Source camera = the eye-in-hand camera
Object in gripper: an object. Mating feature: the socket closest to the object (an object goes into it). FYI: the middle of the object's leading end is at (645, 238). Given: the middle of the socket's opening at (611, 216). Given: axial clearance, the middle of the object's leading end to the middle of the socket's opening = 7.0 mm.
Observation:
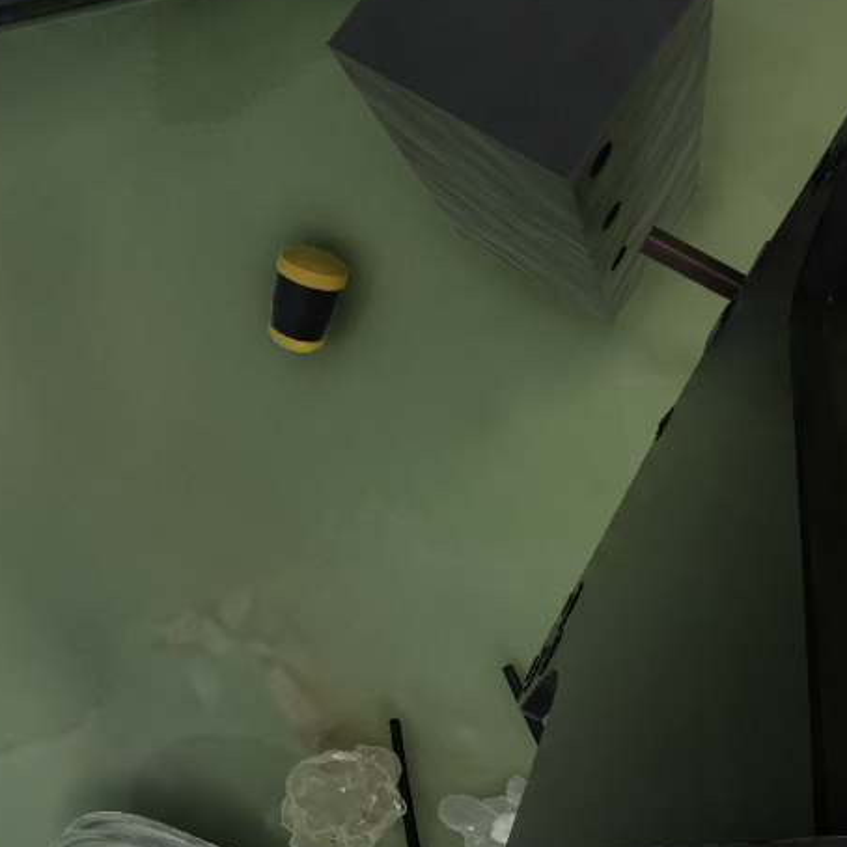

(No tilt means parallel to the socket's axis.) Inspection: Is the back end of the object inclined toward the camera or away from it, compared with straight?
The back end is inclined 15° away from the camera.
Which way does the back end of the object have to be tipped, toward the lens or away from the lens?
Toward the lens
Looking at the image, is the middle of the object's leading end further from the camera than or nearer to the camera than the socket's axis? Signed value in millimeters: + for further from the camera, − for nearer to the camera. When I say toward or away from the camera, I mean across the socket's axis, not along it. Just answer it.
-0.1
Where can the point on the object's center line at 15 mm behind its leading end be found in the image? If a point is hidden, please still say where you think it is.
(722, 279)
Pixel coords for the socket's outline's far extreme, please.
(614, 218)
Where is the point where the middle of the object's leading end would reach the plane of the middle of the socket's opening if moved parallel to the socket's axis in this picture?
(610, 218)
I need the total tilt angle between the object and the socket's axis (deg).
15°
